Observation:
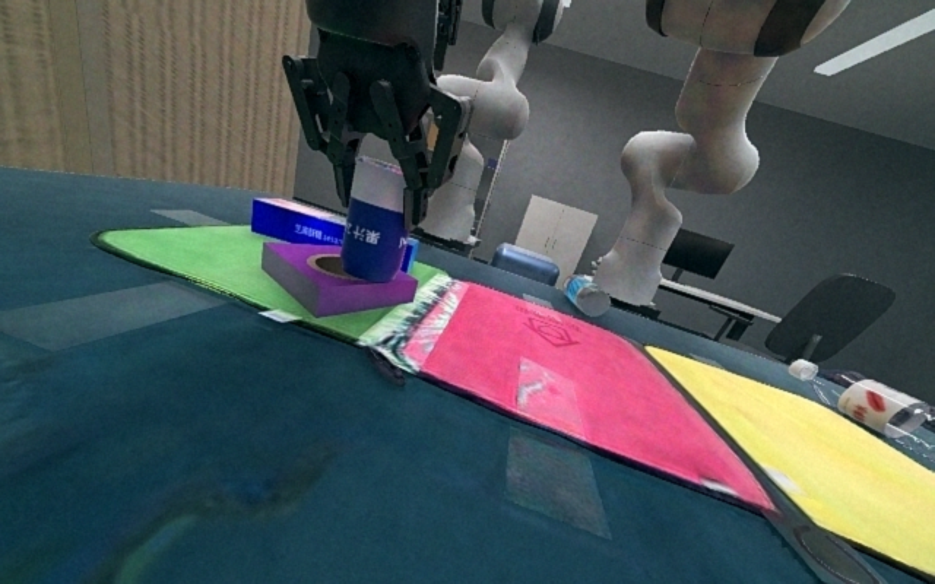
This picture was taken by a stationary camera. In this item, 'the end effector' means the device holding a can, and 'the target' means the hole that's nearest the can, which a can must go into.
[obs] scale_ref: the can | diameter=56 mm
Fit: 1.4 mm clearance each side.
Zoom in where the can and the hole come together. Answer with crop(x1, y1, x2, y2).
crop(280, 140, 470, 330)
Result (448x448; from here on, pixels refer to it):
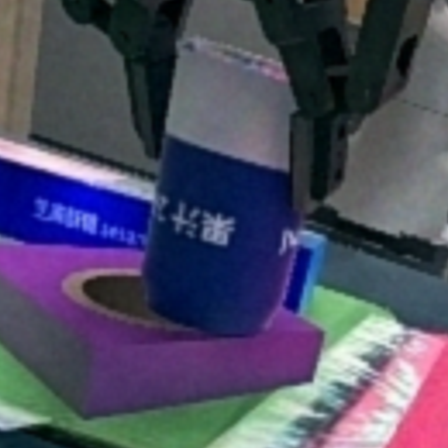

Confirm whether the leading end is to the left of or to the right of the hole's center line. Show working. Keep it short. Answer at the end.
Leading end at (209,312), hole at (160,298)
Gap along the axis ≈ 2.3 mm
Pushed straight in, it lands at (208,317)
Its miss has a component of 51.0 px right
Scale that way ≈ 2.58 px/mm
Offset = 51.0 / 2.58 = 19.8 mm
Answer: Right

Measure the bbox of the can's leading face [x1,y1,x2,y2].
[146, 291, 269, 335]

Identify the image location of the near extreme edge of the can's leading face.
(208,332)

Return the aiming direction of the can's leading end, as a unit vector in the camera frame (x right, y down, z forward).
[-0.29, 0.91, 0.29]

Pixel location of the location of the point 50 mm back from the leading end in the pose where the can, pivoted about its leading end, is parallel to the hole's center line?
(233,193)
